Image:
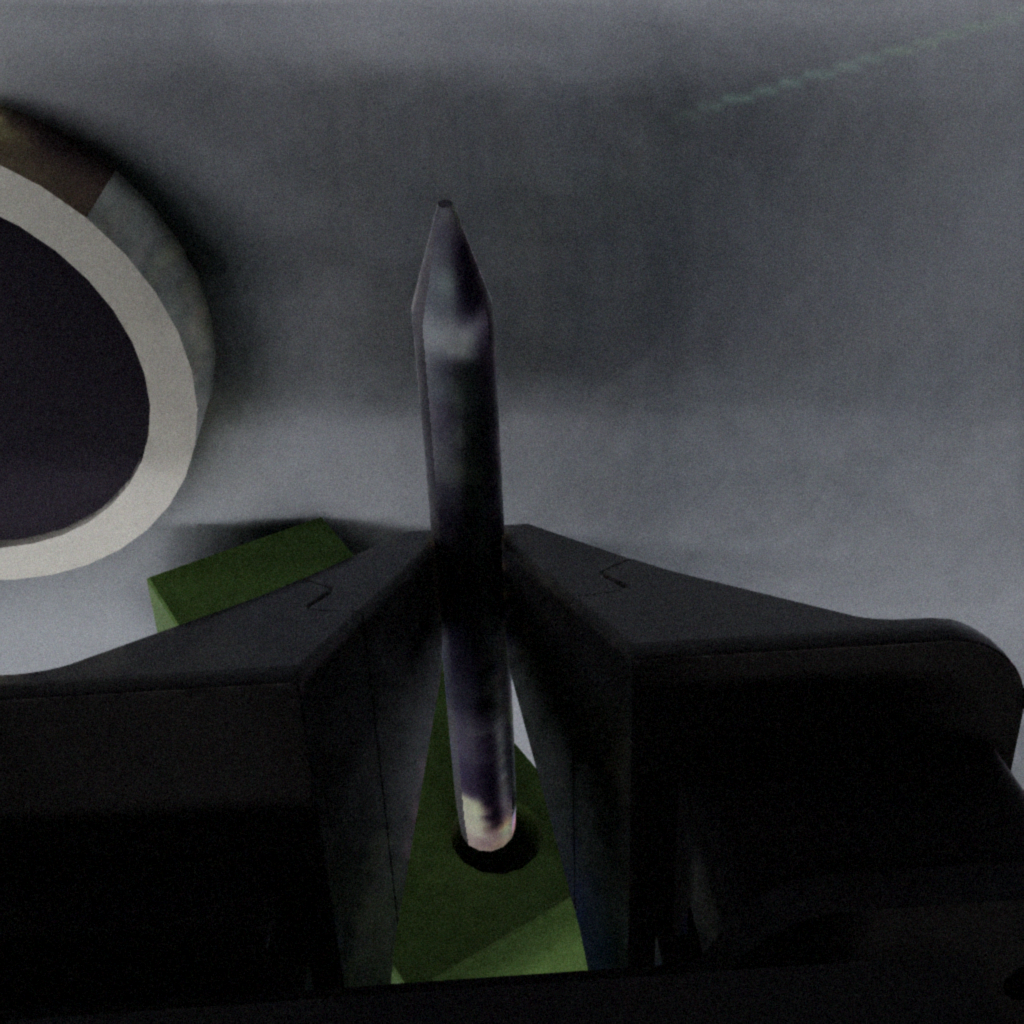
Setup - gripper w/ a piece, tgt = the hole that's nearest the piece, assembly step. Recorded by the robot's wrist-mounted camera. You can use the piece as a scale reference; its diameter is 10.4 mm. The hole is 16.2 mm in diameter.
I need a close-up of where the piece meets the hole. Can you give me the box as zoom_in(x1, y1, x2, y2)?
zoom_in(340, 650, 650, 960)
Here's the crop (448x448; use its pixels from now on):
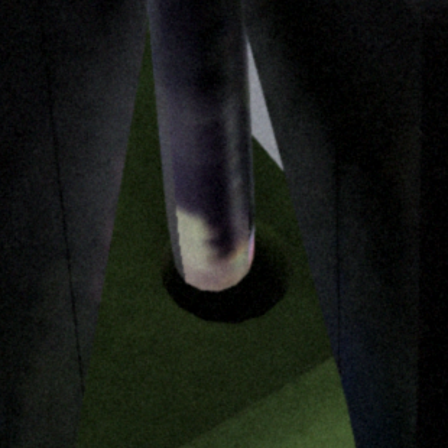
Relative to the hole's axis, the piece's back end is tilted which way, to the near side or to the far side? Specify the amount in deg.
7° to the near side
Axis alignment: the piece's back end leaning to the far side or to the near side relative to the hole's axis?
near side
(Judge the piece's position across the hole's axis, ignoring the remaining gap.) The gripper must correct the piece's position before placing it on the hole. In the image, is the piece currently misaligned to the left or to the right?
To the left
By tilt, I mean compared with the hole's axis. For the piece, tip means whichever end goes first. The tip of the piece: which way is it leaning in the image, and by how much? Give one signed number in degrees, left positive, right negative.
-3°
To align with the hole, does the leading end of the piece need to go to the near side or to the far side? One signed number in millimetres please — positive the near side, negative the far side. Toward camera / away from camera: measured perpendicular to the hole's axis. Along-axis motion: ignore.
+0.3
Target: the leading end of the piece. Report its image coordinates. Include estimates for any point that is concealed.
[213, 259]
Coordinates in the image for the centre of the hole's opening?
[226, 265]
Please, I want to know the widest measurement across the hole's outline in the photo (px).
132
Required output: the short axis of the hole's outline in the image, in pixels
110
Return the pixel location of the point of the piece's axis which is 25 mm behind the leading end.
[206, 144]
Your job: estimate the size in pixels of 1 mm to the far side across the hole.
7.0
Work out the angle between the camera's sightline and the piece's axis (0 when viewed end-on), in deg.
29
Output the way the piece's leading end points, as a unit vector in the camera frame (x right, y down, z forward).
[0.02, 0.71, 0.71]
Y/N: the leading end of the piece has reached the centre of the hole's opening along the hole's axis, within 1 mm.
yes
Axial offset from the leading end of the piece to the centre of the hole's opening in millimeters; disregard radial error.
0.6 mm
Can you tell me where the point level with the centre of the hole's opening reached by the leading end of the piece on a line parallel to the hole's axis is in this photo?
[213, 262]
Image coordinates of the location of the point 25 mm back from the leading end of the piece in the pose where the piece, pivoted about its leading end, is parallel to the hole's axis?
[220, 121]
